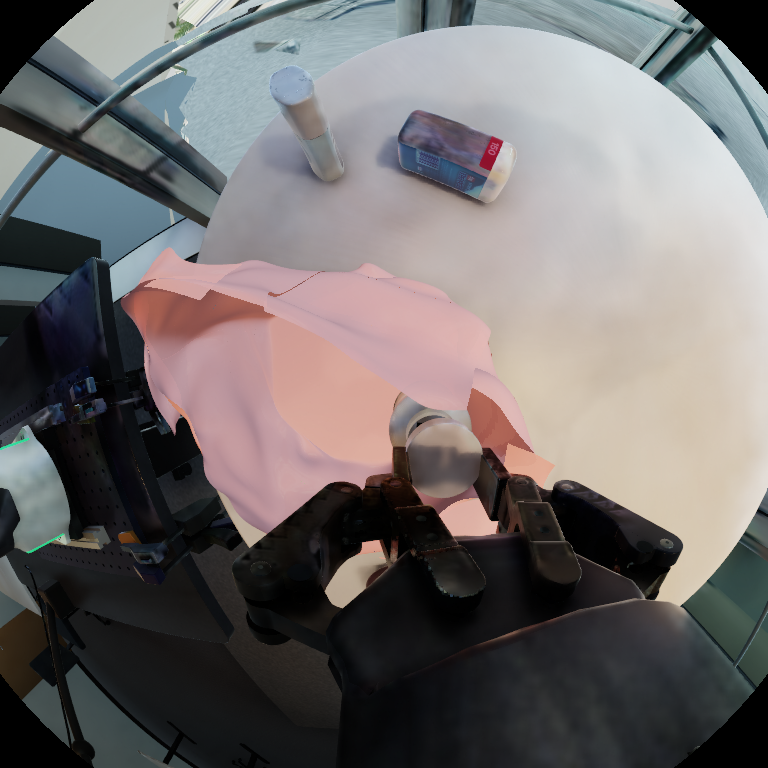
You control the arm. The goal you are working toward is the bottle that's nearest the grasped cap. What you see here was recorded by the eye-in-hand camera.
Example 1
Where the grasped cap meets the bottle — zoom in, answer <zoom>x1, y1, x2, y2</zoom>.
<zoom>380, 370, 520, 510</zoom>
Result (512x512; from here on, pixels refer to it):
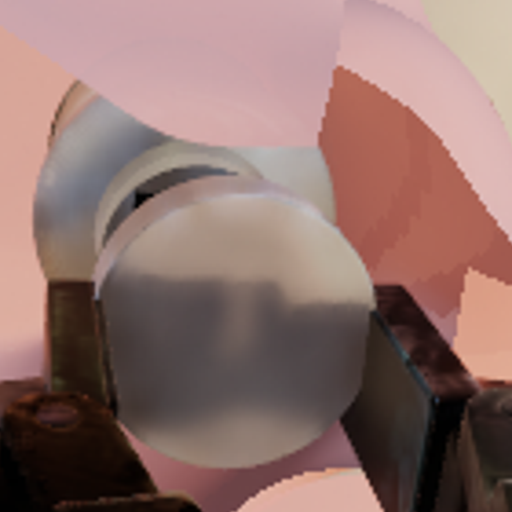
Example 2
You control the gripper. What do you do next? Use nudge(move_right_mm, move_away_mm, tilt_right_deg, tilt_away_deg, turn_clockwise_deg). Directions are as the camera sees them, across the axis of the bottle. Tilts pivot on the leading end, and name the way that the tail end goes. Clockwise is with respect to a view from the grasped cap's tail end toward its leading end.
nudge(-1.7, -1.5, -1, 0, 0)
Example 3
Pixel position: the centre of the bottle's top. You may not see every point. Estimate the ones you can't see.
(195, 259)
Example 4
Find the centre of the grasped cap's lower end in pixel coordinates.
(224, 309)
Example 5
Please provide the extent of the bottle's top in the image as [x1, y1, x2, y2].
[101, 166, 290, 348]
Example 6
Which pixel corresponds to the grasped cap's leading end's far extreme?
(262, 426)
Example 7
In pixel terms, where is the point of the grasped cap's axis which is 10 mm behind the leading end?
(233, 332)
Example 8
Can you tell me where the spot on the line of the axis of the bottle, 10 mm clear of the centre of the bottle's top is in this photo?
(201, 276)
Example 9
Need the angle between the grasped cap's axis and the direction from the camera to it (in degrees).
20
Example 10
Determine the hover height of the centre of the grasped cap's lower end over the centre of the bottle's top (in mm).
23.4
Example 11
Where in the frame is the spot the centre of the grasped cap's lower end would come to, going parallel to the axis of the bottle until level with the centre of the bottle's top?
(208, 264)
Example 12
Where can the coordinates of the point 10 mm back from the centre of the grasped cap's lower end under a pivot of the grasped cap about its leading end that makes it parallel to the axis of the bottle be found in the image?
(232, 332)
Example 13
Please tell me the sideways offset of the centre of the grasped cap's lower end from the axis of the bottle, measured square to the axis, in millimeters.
2.3
